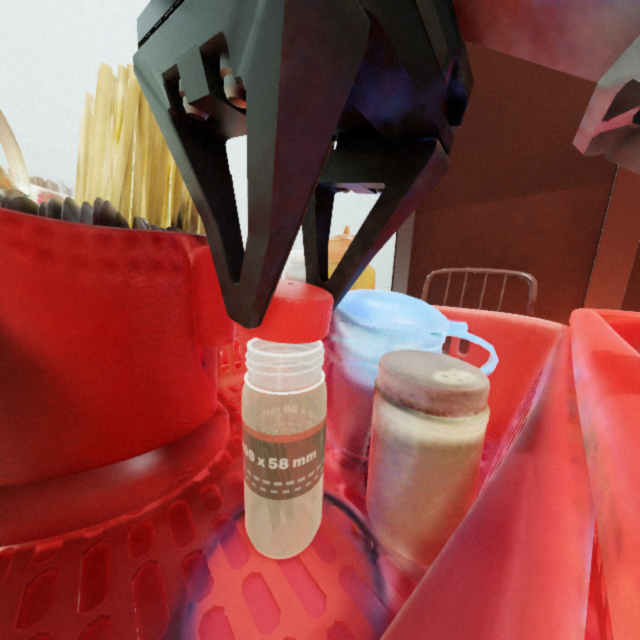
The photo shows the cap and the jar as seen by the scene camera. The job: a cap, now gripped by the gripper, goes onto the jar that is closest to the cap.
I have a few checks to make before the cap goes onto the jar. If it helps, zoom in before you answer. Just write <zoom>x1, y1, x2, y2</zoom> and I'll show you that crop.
<zoom>230, 250, 390, 410</zoom>
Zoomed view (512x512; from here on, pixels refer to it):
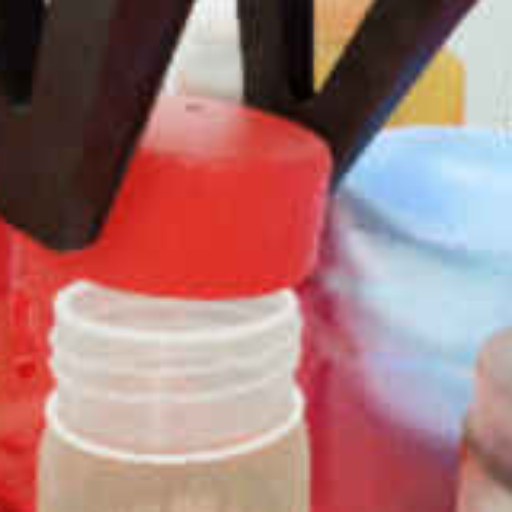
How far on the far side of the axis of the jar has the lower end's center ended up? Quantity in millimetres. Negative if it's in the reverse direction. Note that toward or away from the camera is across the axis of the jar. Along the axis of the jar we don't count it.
+2
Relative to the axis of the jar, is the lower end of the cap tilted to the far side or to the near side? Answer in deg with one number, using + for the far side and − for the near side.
+9
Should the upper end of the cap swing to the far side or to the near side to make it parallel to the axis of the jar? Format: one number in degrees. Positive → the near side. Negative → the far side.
-9
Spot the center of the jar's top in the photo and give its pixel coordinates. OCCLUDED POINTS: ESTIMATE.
(178, 294)
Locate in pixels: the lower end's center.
(168, 234)
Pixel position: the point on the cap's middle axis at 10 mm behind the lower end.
(177, 167)
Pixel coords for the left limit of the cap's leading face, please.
(12, 216)
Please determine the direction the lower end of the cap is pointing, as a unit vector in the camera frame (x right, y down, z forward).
[-0.18, 0.93, 0.31]
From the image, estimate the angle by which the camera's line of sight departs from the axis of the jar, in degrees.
74°
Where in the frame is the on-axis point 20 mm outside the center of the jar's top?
(180, 155)
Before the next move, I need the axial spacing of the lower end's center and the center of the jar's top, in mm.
8 mm
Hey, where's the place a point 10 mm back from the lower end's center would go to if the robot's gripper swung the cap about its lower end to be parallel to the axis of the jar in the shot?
(168, 165)
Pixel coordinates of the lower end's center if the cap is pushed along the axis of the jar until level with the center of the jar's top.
(168, 290)
